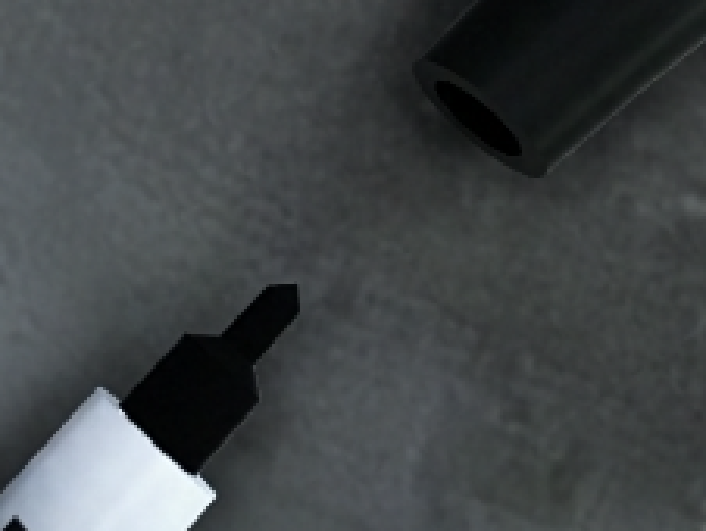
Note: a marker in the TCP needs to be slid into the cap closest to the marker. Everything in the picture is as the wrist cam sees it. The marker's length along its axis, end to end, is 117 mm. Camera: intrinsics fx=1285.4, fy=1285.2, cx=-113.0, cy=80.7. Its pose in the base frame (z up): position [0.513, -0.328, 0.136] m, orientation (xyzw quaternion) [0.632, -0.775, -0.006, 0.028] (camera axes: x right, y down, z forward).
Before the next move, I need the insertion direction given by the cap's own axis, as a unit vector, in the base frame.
[0.53, -0.85, 0.02]

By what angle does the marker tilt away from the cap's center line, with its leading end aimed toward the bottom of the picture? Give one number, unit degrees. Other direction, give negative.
-4

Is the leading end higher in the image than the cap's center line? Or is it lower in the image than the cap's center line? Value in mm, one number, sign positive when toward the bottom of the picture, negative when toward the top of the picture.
-0.3

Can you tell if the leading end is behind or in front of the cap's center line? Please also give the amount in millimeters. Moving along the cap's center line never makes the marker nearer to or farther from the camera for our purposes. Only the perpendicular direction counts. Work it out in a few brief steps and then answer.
Leading end at [297, 283], cap at [477, 118]
Gap along the axis ≈ 24.7 mm
Pushed straight in, it lands at [479, 112]
Its miss has a component of 6.4 px toward the viewer
Scale that way ≈ 2.78 px/mm
Offset = 6.4 / 2.78 = 2.3 mm
Answer: 2.3 mm in front

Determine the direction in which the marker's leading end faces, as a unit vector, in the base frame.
[0.60, -0.80, 0.00]
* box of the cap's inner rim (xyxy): [435, 80, 521, 156]
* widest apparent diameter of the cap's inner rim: 111 px
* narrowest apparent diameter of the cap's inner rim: 29 px
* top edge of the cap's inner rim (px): [435, 82]
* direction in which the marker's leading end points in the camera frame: [0.67, -0.74, -0.01]
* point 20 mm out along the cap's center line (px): [332, 255]
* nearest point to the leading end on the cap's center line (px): [298, 287]
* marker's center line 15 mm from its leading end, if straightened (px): [187, 387]
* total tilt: 4°
